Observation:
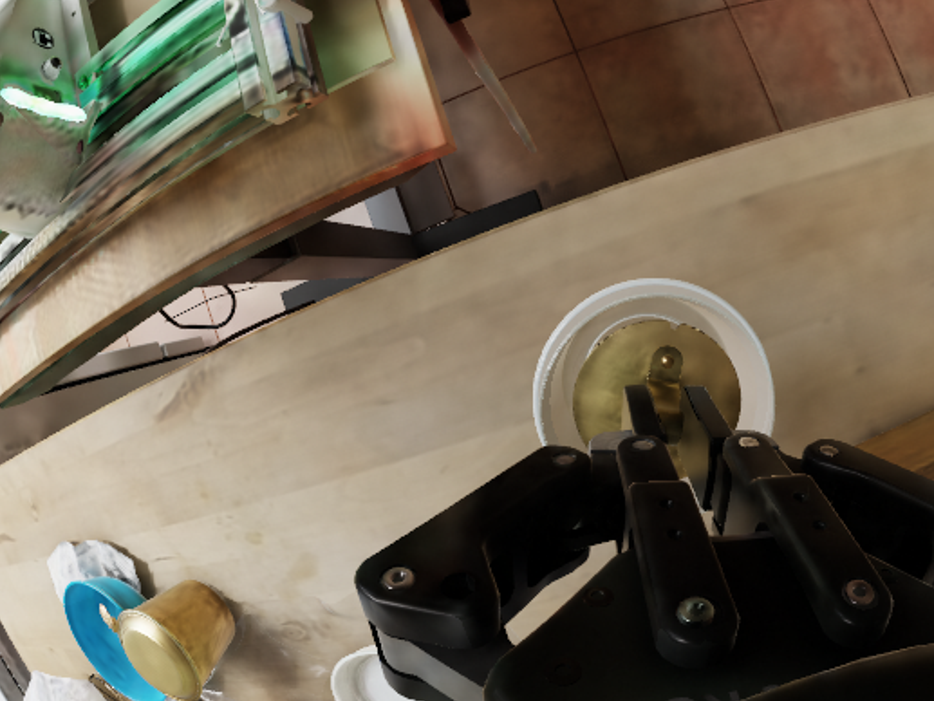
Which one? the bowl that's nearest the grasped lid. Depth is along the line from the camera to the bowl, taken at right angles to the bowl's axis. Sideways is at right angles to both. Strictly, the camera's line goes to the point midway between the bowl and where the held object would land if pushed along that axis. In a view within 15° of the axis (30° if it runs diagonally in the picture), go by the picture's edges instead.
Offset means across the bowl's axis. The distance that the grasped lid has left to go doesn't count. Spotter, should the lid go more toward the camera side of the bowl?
No
